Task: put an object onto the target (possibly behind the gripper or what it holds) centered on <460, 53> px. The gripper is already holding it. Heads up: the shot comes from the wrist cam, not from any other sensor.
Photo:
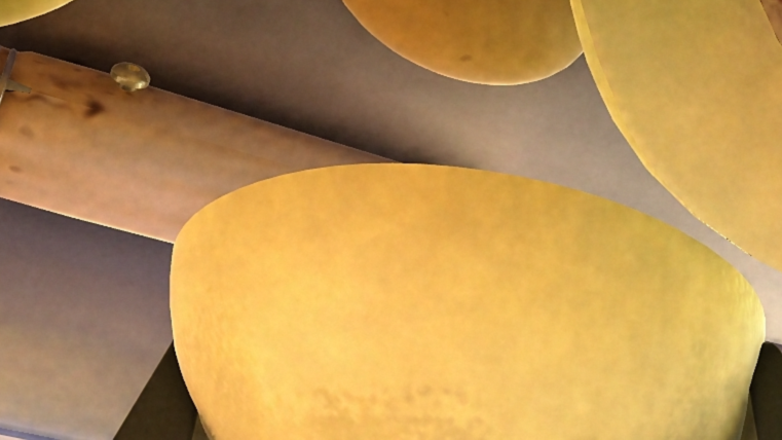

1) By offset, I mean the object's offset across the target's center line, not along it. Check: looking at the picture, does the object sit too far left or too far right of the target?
Too far right
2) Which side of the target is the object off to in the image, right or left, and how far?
Right, 5 mm
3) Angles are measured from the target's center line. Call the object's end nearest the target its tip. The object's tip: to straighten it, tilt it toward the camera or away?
Toward, by 3°.
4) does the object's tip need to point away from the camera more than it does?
no
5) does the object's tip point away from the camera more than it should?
yes
